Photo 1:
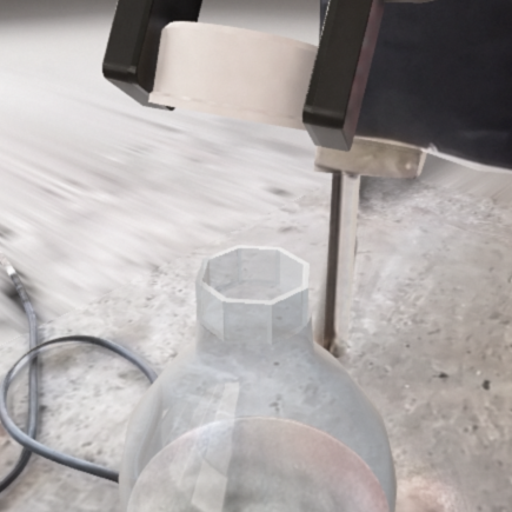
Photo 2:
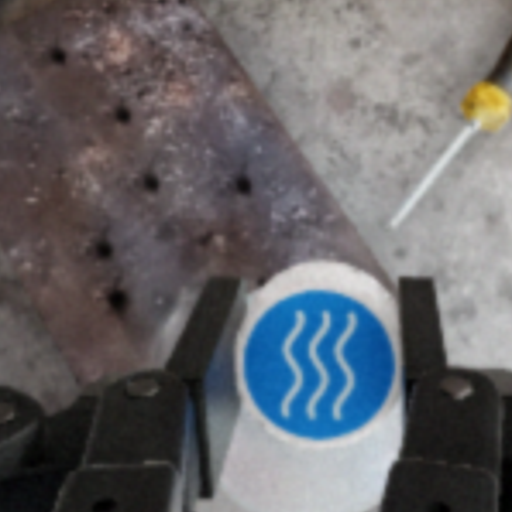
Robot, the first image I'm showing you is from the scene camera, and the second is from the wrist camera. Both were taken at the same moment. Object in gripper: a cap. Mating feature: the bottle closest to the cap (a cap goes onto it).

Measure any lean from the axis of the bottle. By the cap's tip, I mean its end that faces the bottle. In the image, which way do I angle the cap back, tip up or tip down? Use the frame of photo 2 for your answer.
Tip down

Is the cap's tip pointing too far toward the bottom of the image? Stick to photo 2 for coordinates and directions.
No

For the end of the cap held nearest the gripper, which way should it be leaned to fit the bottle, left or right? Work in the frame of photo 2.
right

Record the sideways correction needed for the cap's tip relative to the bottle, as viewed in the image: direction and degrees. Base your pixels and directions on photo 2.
Left, 5°

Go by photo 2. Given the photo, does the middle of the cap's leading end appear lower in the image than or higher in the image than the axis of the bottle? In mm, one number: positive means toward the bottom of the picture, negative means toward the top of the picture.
-9
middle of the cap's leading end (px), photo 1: (235, 117)
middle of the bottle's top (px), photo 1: (253, 272)
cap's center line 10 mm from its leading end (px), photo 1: (244, 61)
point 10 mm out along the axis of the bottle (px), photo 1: (253, 232)
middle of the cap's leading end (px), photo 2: (323, 343)
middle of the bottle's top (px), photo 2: (315, 394)
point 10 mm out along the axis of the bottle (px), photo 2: (316, 394)
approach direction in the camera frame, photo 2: [-0.05, 0.32, 0.95]
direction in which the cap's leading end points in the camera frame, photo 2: [0.04, -0.01, 1.00]
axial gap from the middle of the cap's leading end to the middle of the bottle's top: 38 mm
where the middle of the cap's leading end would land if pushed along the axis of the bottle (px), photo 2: (318, 353)
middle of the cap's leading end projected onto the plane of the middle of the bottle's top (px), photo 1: (238, 293)
